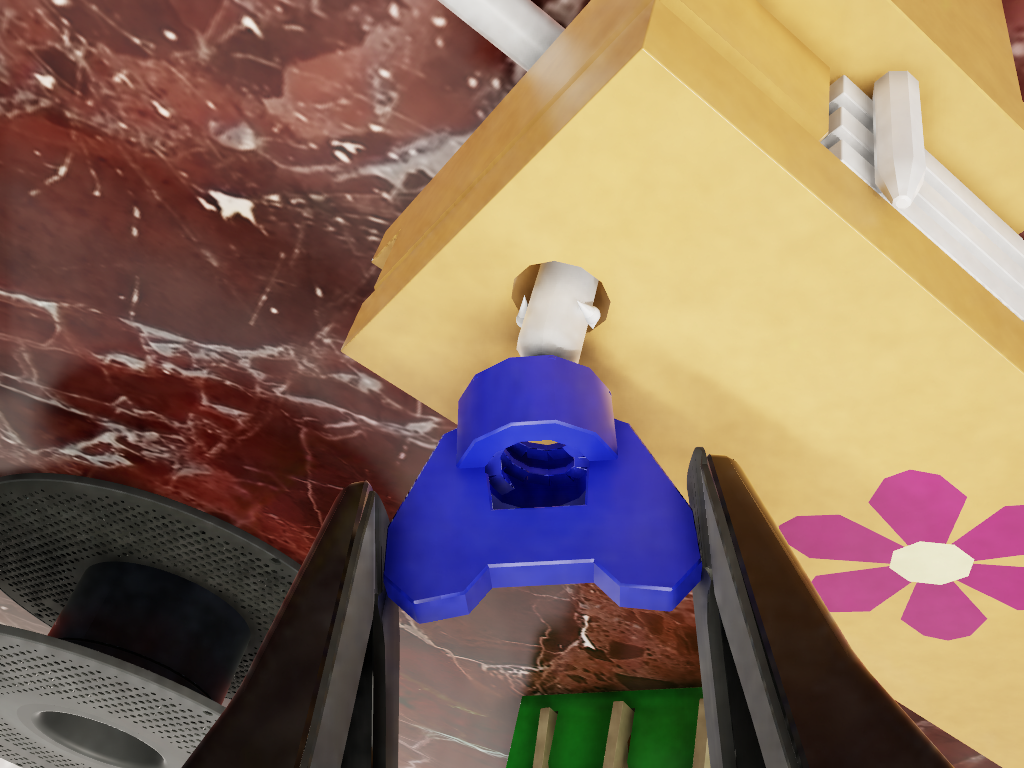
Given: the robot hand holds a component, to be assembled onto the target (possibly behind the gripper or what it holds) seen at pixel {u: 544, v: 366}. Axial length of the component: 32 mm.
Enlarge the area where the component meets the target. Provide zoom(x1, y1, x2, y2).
zoom(380, 260, 730, 610)
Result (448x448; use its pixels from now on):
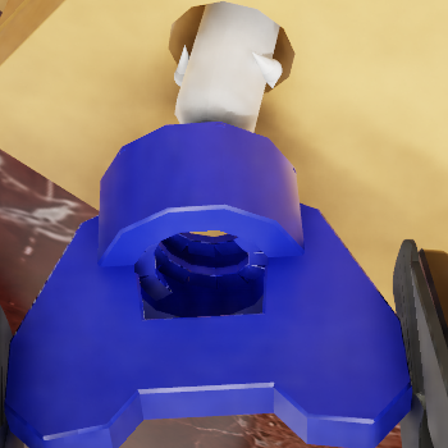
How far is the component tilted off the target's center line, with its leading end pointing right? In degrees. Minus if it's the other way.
-13
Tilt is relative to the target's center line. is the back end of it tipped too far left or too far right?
right
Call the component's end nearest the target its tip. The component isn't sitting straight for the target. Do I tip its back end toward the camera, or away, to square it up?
Away
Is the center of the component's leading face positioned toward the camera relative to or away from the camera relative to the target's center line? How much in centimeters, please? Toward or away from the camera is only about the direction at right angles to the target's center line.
0.46 cm away
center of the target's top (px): [210, 136]
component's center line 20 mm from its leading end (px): [204, 338]
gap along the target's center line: 0.37 cm
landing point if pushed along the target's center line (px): [205, 163]
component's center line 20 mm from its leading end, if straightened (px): [157, 340]
